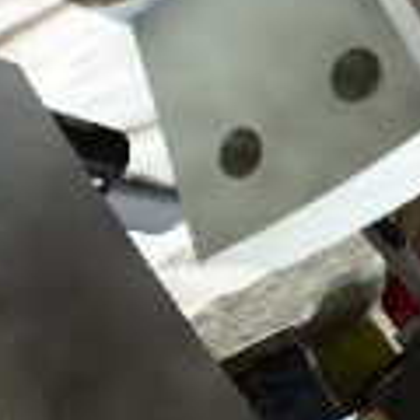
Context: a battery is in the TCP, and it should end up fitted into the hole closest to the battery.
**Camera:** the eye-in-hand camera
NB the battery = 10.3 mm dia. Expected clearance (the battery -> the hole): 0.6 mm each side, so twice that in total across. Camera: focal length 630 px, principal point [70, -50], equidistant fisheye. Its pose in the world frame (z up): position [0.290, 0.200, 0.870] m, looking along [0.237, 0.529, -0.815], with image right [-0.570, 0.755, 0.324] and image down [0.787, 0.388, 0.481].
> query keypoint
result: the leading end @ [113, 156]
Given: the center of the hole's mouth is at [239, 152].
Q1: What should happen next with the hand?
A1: Move the battery 7 mm toward the top of the picture and 5 mm to the near side. Then push it straight in.
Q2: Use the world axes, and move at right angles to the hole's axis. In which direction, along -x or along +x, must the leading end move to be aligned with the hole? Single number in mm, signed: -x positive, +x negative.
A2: 9
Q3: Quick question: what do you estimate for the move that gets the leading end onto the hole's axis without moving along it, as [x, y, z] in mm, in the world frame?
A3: [-8.7, 0.0, -0.4]
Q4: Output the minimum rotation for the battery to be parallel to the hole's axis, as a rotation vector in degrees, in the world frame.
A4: [0, 0, 0]
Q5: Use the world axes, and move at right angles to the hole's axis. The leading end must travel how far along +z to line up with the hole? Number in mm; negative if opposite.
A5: 0
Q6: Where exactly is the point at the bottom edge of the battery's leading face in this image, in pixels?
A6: [105, 182]
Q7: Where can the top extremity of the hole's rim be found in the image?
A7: [246, 127]
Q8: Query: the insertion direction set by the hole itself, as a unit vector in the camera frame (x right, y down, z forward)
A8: [0.75, 0.39, 0.53]
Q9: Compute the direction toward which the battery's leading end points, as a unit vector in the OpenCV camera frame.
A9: [0.75, 0.40, 0.53]
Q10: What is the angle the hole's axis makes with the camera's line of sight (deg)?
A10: 36.7
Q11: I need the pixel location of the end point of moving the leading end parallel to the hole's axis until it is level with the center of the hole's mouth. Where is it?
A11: [215, 181]
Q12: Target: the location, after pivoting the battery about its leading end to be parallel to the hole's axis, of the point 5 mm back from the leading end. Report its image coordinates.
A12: [94, 151]
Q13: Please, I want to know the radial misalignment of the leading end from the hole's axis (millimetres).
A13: 9
